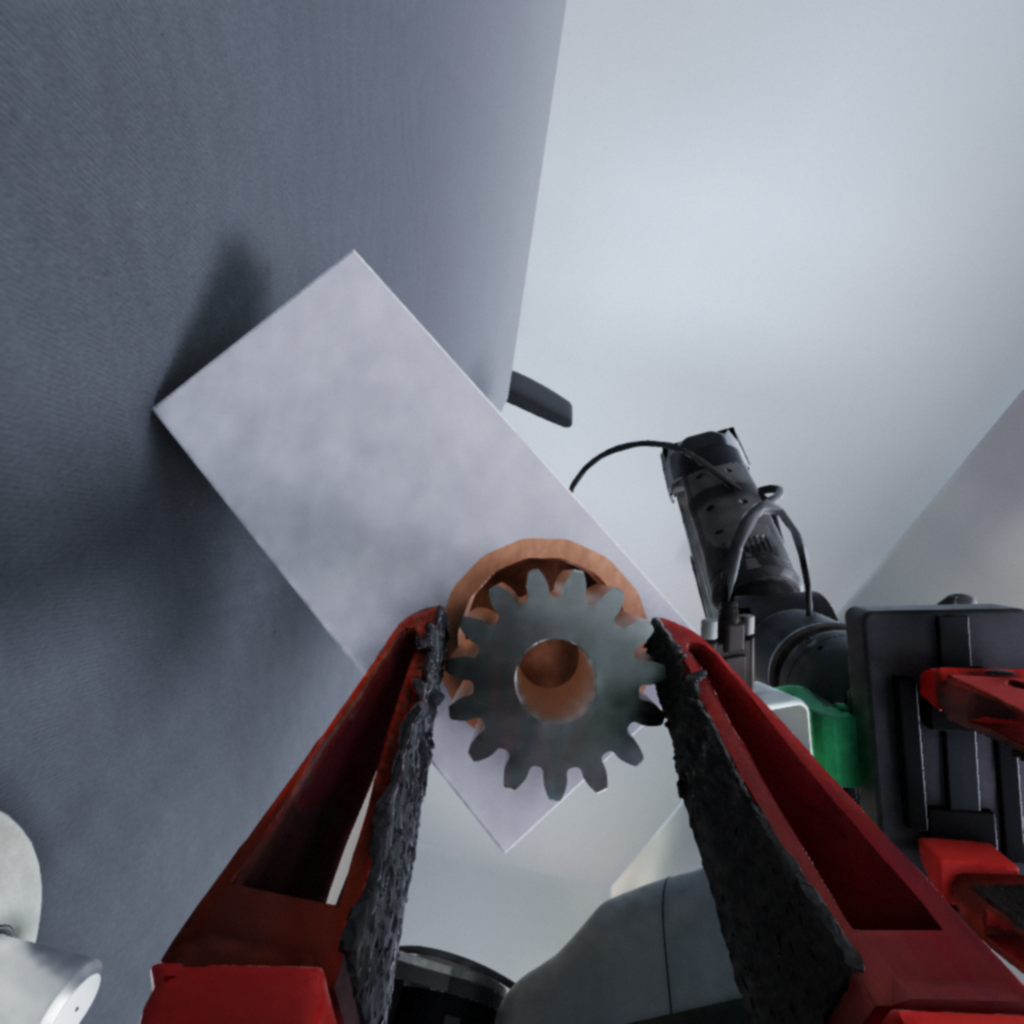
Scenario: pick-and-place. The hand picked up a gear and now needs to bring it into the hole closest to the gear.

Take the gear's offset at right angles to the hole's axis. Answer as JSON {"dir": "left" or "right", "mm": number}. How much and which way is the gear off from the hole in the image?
{"dir": "right", "mm": 0.7}
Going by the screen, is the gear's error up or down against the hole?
The error is down on the screen.
